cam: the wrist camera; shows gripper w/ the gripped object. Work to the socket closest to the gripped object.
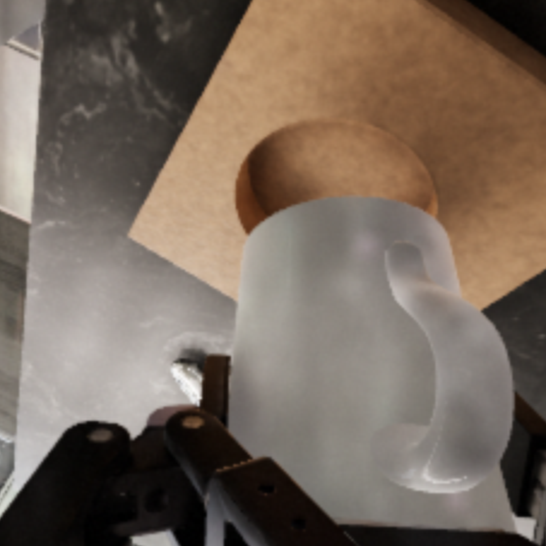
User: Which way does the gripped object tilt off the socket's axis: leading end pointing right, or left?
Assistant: left

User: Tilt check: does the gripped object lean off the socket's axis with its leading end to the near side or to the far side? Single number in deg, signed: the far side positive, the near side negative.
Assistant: -19

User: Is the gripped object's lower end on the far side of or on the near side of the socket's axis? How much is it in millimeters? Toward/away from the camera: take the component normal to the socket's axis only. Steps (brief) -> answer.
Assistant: Leading end at (341, 250), socket at (330, 209)
Gap along the axis ≈ 22.1 mm
Pushed straight in, it lands at (350, 211)
Its miss has a component of 2.5 px to the near side
Scale that way ≈ 2.3 px/mm
Offset = 2.5 / 2.3 = 1.1 mm
Answer: near side, 1.1 mm
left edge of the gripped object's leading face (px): (244, 248)
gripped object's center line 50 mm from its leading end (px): (350, 405)
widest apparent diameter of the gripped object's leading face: 203 px
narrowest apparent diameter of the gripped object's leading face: 100 px
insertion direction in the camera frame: [0.29, -0.65, 0.70]
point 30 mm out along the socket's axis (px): (316, 264)
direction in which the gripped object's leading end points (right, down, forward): [0.06, -0.87, 0.48]
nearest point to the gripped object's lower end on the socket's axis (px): (320, 248)
